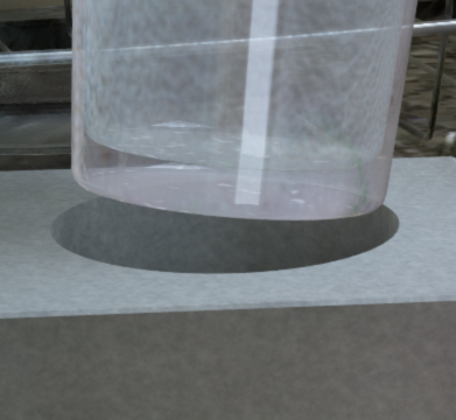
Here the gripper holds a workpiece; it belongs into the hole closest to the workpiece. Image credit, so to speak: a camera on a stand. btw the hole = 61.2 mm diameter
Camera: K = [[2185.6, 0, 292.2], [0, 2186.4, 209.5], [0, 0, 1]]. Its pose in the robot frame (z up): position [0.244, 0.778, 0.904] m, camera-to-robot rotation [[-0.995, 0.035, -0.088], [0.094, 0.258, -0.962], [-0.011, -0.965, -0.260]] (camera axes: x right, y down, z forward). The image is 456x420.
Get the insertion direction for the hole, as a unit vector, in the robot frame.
[0.00, 0.00, -1.00]
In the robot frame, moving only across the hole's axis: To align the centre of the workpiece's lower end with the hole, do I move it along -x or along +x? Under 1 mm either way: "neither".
neither
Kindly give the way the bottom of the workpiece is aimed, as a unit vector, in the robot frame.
[0.11, 0.10, -0.99]
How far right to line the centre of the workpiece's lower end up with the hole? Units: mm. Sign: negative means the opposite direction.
-0.6
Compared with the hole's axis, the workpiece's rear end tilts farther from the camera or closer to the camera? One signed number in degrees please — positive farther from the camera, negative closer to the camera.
6
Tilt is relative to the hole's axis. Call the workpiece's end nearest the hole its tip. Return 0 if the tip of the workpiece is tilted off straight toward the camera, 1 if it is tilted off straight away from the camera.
0
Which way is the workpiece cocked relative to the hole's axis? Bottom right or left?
left
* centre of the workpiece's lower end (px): (228, 195)
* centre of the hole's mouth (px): (225, 223)
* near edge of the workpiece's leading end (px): (230, 220)
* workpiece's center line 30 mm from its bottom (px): (242, 24)
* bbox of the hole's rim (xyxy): [50, 180, 399, 273]
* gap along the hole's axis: 5.3 mm
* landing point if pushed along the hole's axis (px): (228, 224)
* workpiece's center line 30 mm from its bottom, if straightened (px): (224, 25)
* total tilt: 8°
